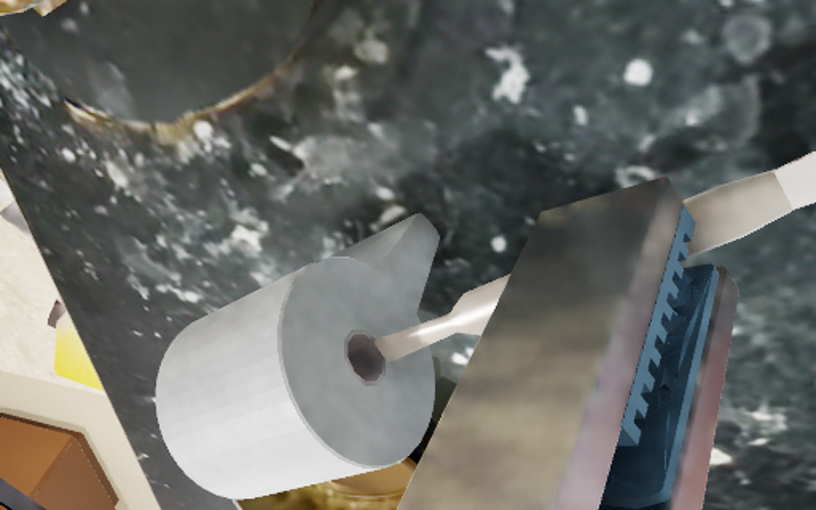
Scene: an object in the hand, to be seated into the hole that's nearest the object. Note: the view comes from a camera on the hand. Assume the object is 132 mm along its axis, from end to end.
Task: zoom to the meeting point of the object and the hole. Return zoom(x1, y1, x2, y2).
zoom(310, 250, 500, 440)
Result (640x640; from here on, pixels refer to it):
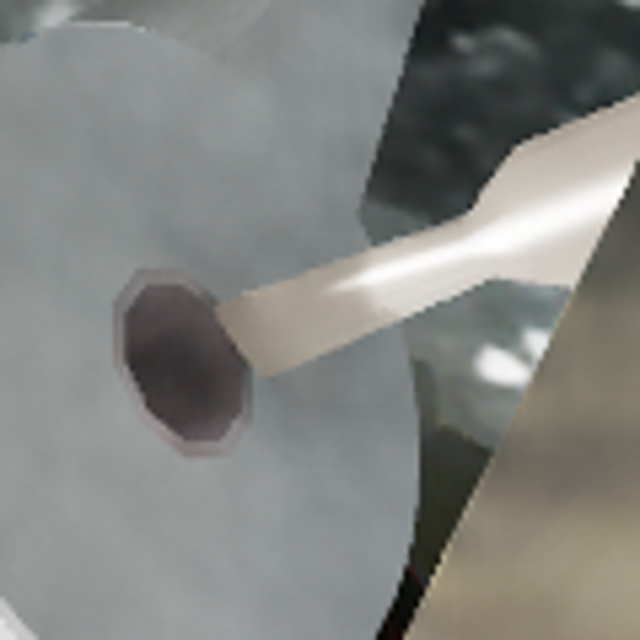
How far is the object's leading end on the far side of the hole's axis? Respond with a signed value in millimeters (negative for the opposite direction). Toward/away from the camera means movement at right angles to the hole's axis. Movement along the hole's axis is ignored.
1.5
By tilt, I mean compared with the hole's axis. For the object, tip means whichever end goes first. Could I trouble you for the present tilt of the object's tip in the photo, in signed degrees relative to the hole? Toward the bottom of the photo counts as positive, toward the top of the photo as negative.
+1.8°
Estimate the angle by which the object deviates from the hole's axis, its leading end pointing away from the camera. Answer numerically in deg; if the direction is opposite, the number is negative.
-5.7
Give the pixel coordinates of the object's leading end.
(240, 342)
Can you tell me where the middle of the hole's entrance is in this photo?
(184, 362)
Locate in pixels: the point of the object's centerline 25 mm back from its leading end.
(580, 205)
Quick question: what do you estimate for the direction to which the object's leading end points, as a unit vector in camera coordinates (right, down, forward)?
[-0.78, 0.37, 0.51]
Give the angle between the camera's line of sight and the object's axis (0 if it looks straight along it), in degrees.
54.6 degrees
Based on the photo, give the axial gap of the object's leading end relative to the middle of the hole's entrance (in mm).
3.5 mm
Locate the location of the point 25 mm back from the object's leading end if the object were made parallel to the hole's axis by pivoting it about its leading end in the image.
(564, 226)
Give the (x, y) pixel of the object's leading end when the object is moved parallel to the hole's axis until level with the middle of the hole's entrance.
(200, 357)
